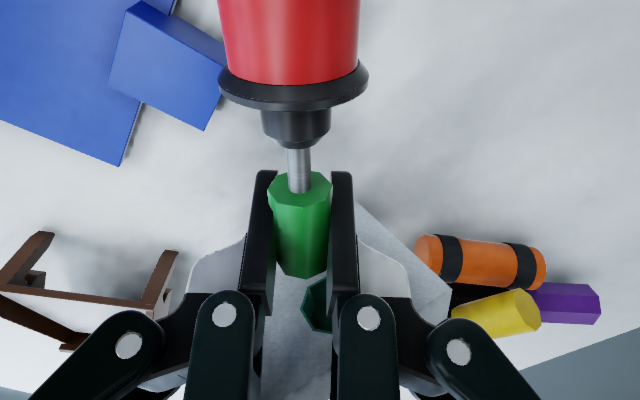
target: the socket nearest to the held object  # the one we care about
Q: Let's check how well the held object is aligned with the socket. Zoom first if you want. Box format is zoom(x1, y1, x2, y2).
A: zoom(170, 110, 460, 400)
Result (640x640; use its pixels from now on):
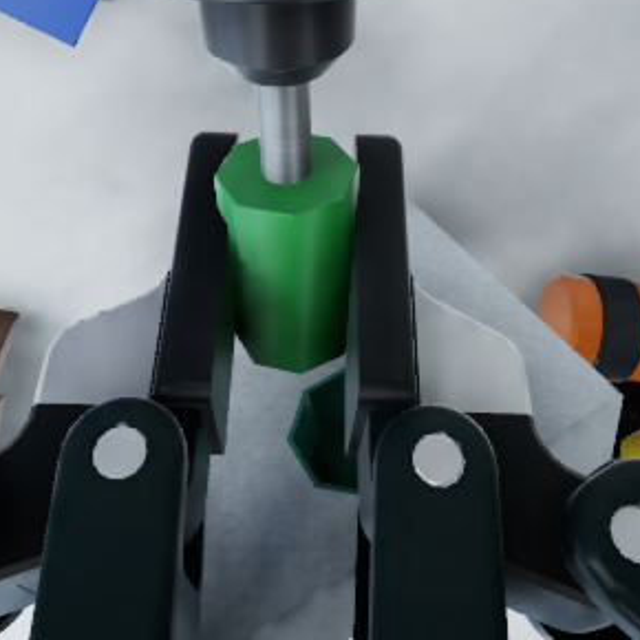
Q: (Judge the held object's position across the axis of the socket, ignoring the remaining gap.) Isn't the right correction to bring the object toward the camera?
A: Yes
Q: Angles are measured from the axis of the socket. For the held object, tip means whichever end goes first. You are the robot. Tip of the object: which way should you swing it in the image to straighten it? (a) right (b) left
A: a
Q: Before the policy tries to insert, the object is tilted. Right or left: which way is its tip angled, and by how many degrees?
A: Left, 8 degrees
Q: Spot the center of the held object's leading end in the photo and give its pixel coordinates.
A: [295, 326]
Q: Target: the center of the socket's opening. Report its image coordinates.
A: [363, 425]
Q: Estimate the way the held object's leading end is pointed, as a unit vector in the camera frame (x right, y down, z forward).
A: [0.01, 0.78, 0.63]
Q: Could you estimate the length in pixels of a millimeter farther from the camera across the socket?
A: 5.8
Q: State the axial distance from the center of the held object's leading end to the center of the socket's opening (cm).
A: 1.73 cm
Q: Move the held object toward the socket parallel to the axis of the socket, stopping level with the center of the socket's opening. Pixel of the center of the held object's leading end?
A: [314, 397]
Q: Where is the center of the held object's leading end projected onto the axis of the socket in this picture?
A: [349, 354]
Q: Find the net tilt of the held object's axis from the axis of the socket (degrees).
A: 8°
